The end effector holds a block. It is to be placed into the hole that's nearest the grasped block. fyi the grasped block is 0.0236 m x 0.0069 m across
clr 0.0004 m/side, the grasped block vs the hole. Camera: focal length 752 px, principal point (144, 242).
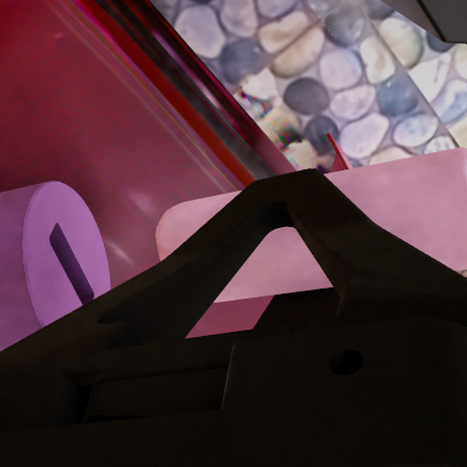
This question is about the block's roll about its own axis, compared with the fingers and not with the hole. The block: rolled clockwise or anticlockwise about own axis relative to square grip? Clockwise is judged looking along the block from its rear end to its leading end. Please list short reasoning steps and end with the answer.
Across its leading end, its midline runs from (152, 229) to (176, 288)
Square in the fingers, that would run from (151, 231) to (177, 285)
So it's rolled about 7° clockwise
Answer: Clockwise
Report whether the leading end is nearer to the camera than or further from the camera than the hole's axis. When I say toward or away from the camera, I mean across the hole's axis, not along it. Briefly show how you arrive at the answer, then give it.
Leading end at (164, 259), hole at (72, 268)
Gap along the axis ≈ 27.3 mm
Pushed straight in, it lands at (59, 277)
Its miss has a component of 14.4 px nearer to the camera
Scale that way ≈ 1.87 px/mm
Offset = 14.4 / 1.87 = 7.7 mm
Answer: Nearer
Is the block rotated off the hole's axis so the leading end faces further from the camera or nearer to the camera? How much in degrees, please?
5 deg further
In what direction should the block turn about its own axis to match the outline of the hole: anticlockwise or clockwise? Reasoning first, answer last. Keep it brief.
Across its leading end, its midline runs from (152, 229) to (176, 288)
Matched to the hole, that would run from (151, 231) to (177, 285)
So it's rolled about 7° clockwise
Answer: Anticlockwise
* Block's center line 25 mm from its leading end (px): (269, 242)
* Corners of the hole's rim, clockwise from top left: (57, 220), (94, 294), (87, 314), (47, 239)
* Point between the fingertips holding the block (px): (302, 230)
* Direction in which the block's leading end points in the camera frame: [-0.89, 0.16, 0.44]
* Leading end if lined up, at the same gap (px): (174, 250)
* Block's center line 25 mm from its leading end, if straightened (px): (272, 240)
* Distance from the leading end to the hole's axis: 7.9 mm
